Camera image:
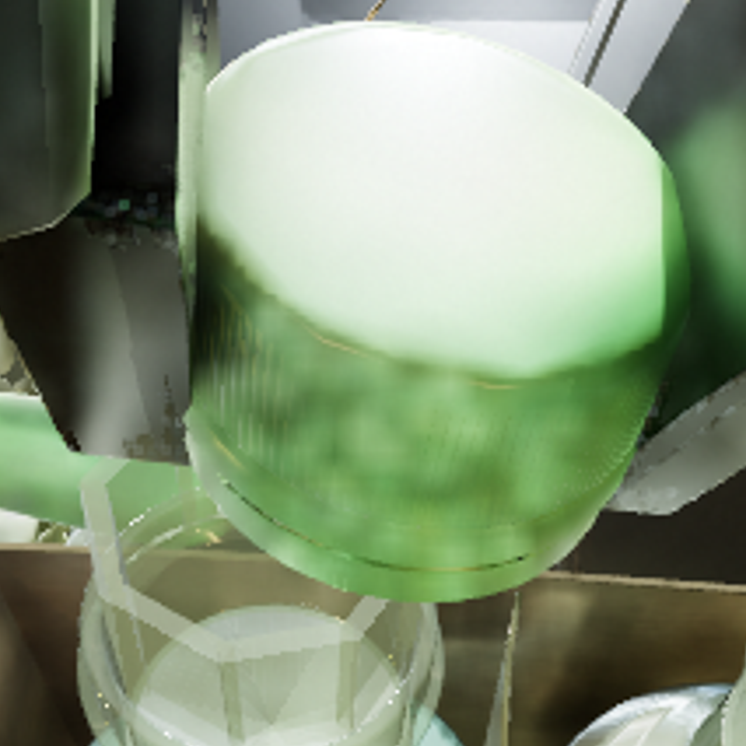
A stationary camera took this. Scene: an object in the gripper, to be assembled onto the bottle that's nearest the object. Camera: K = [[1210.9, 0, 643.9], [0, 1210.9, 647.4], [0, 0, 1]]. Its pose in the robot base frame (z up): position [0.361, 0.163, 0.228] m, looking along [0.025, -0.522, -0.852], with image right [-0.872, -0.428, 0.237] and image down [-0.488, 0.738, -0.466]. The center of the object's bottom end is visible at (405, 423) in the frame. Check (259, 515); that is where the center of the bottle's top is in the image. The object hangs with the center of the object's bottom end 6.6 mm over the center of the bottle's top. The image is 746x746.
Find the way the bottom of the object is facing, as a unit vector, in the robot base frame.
[0.04, 0.06, -1.00]
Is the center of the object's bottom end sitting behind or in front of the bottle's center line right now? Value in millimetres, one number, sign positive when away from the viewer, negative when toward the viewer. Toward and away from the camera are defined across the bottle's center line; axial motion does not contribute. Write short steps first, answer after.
Bottom at (405, 423), bottle at (259, 515)
Gap along the axis ≈ 6.6 mm
Pushed straight on, it lands at (398, 487)
Its miss has a component of 34.8 px away from the viewer
Scale that way ≈ 13.26 px/mm
Offset = 34.8 / 13.26 = 2.6 mm
Answer: 2.6
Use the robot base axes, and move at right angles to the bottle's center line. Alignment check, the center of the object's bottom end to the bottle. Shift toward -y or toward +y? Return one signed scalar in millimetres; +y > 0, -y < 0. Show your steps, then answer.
Move to the right ≈ -8.4 mm, along [-0.85, -0.53, 0.00]
Move away from the viewer ≈ -2.6 mm, along [0.53, -0.85, 0.00]
y: -8.4 × -0.53 + -2.6 × -0.85 = 6.7 mm
Answer: 6.7
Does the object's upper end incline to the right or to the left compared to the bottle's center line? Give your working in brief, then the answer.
Bottom at (405, 423)
10 mm back along its center line: (431, 302)
If it were straight, that would be at (419, 304)
The difference has a component of 12.5 px to the right
At about 19.44 px/mm, that's 12.5 / 19.44 = 0.6 mm
Its upper end leans asin(0.6 / 10) = 3° that way, so its bottom points to the left
Answer: right
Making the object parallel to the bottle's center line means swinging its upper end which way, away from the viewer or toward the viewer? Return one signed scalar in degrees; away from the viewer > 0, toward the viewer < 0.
-1
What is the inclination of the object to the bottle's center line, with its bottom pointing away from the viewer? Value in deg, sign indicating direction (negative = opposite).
-1
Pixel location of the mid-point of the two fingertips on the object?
(396, 331)
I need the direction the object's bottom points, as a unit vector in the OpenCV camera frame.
[-0.30, 0.49, 0.82]
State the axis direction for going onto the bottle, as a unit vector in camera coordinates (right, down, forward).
[-0.24, 0.47, 0.85]
